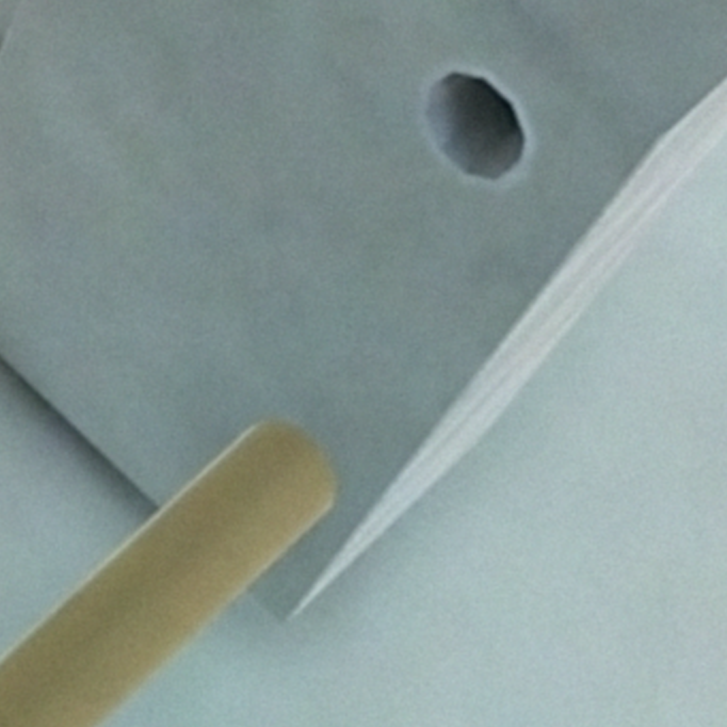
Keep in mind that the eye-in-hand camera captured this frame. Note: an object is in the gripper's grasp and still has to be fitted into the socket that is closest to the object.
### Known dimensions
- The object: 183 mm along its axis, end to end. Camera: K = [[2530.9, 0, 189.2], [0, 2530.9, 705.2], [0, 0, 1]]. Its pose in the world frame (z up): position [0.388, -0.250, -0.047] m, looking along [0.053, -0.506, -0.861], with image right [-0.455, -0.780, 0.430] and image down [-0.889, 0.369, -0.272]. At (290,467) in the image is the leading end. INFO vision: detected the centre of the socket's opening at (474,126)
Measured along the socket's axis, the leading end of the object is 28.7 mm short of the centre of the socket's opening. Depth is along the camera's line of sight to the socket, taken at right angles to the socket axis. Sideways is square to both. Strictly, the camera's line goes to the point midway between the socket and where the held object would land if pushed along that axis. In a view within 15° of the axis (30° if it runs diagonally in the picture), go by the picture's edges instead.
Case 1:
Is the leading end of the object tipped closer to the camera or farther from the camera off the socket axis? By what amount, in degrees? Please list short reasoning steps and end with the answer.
Leading end at (290,467)
20 mm back along its center line: (81,661)
If it were straight, that would be at (71,665)
The difference has a component of 9.8 px closer to the camera
At about 8.74 px/mm, that's 9.8 / 8.74 = 1.1 mm
Its tail end leans asin(1.1 / 20) = 3° that way, so its leading end points farther from the camera
Answer: 3° farther
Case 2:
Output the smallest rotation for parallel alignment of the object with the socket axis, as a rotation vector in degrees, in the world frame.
[-3, -1, 0]
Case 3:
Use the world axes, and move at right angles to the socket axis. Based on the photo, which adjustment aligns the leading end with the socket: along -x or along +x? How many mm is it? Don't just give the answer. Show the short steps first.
Move down in the image ≈ -8.3 mm, along [-0.96, -0.27, 0.02]
Move farther from the camera ≈ -0.1 mm, along [-0.02, 0.00, -1.00]
x: -8.3 × -0.96 + -0.1 × -0.02 = 8.0 mm
Answer: 8.0 mm +x
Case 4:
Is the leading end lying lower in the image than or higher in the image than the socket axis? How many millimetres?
8.3 mm lower
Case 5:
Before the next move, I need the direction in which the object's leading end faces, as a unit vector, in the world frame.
[0.28, -0.96, -0.06]
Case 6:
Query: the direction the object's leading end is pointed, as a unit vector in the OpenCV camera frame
[0.60, -0.59, 0.55]
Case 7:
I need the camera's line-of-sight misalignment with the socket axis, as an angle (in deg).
47
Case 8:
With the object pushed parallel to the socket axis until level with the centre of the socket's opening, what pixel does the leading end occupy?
(557,225)
